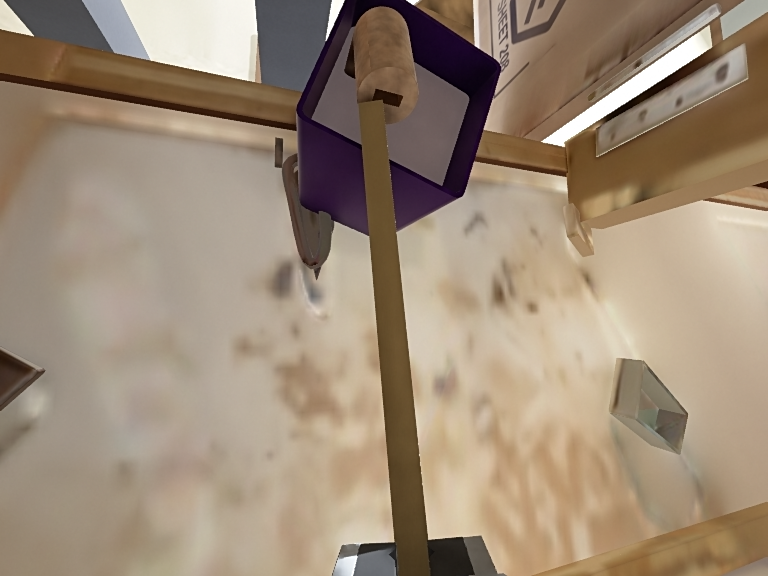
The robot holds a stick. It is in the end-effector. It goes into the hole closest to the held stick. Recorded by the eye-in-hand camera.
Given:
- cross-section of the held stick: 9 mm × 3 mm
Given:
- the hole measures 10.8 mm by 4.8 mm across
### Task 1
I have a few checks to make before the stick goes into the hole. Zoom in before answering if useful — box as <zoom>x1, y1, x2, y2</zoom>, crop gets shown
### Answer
<zoom>310, 60, 440, 190</zoom>
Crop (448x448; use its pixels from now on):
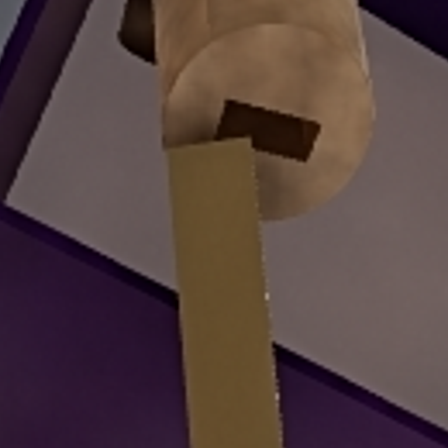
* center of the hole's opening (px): (268, 131)
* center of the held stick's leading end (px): (210, 153)
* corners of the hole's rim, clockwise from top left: (226, 98), (322, 123), (307, 162), (213, 139)
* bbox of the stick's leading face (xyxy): [166, 136, 253, 170]
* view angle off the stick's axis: 47°
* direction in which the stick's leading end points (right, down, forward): [-0.09, -0.97, 0.23]
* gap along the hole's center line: 2.4 mm
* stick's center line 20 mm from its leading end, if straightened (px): (221, 293)
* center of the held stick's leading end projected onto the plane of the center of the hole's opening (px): (208, 138)
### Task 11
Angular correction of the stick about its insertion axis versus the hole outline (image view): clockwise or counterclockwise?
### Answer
clockwise
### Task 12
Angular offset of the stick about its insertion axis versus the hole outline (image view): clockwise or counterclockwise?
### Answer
counterclockwise
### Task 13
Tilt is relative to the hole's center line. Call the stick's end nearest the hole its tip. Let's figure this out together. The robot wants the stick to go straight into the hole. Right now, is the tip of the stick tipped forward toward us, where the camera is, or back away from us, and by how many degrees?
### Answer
Forward toward us, 10 degrees.
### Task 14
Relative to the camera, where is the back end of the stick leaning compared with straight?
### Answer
Away from the camera
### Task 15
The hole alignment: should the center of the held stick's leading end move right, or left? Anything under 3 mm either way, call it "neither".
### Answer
right
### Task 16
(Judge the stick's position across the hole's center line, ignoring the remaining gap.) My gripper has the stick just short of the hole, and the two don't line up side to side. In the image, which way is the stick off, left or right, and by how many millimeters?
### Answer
Left, 6.4 mm
